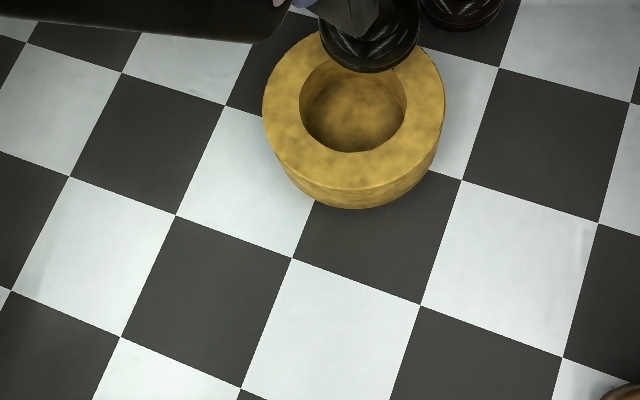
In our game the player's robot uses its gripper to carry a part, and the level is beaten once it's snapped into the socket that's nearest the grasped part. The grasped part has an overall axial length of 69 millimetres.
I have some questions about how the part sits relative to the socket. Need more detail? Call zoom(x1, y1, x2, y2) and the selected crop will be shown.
zoom(260, 0, 510, 250)
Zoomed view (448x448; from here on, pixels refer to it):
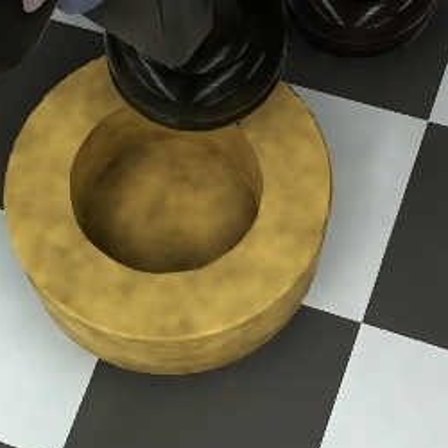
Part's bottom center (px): (195, 51)
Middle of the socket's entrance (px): (165, 182)
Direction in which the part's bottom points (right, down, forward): [0.09, 0.21, 0.97]
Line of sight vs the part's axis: 29 degrees
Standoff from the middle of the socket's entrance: 2.1 mm
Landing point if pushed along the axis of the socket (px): (195, 59)

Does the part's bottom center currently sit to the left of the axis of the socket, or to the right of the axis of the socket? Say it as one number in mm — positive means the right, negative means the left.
6.5

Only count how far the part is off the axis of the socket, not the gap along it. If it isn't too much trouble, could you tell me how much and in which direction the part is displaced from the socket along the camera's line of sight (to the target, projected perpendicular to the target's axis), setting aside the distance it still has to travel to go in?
21.4 mm away from the camera

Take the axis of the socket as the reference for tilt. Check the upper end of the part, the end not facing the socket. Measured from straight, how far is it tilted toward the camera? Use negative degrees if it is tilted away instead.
5°

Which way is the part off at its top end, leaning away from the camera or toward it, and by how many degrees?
Toward the camera, 5°
